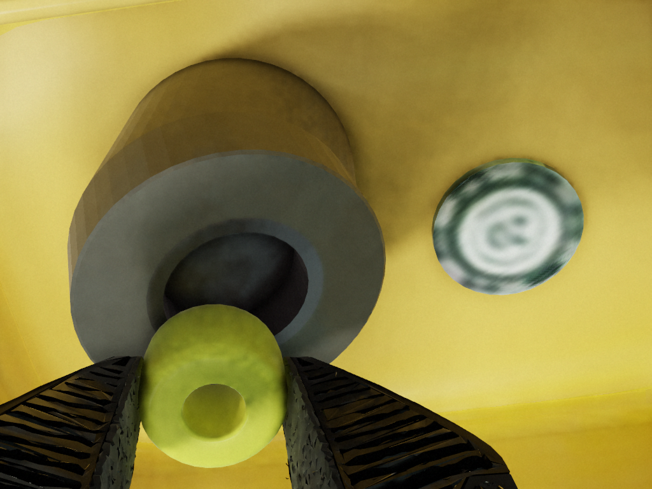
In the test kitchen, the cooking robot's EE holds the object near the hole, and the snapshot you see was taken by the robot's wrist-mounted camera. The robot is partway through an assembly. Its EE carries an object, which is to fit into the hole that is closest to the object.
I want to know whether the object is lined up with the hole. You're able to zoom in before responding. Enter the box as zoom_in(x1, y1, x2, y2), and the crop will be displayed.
zoom_in(40, 150, 360, 470)
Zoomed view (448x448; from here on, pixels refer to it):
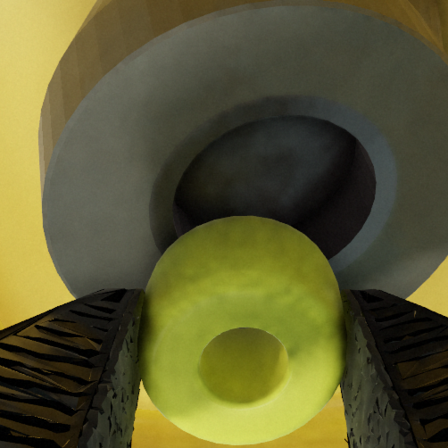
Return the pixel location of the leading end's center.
[242, 292]
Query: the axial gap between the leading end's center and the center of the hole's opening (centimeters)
0.56
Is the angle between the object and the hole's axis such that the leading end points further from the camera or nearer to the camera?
further
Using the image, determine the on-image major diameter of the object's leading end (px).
183
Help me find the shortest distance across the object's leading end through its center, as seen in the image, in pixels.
157
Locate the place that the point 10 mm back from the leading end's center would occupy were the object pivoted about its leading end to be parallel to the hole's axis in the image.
[255, 340]
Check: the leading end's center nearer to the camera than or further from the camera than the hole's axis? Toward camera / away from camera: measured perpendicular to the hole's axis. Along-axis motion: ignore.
further
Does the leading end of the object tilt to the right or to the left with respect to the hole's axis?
right
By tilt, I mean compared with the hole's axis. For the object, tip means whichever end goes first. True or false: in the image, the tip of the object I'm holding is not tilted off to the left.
True
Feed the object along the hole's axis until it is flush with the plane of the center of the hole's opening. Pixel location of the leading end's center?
[236, 267]
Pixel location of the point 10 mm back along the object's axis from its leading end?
[243, 329]
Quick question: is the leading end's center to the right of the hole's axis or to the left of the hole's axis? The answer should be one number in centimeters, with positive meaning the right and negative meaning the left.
-0.86
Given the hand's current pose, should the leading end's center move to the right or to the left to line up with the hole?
right
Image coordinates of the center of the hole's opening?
[277, 201]
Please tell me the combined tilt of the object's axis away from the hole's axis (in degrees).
15
